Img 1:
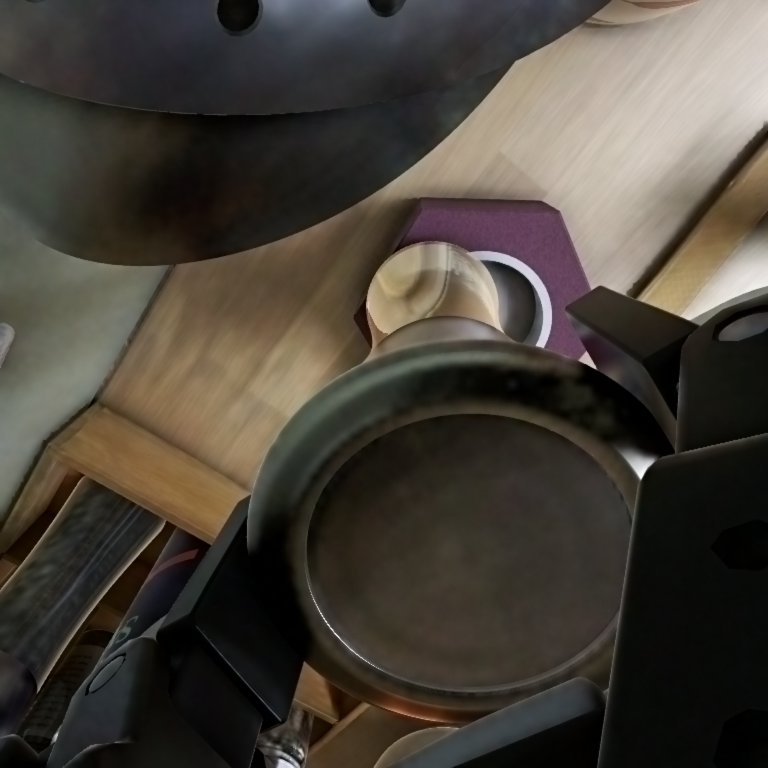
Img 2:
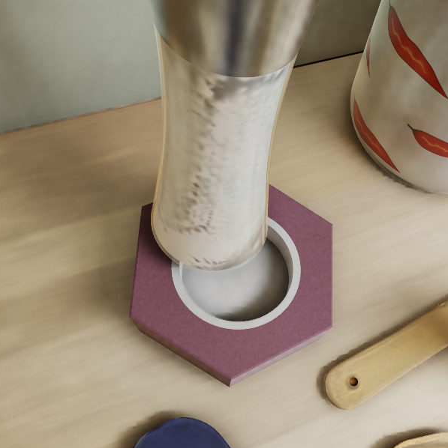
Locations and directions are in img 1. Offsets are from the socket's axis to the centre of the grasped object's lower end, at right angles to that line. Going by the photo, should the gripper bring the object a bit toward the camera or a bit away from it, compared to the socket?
A bit away from the camera, 16.4 mm.
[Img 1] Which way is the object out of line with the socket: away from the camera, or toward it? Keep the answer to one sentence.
It is out of line toward the camera.
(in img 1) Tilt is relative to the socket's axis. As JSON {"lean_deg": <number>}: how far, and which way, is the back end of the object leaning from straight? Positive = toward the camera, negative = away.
{"lean_deg": 6}
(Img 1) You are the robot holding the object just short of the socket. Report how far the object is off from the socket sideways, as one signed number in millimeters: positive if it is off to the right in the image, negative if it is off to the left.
-20.4 mm
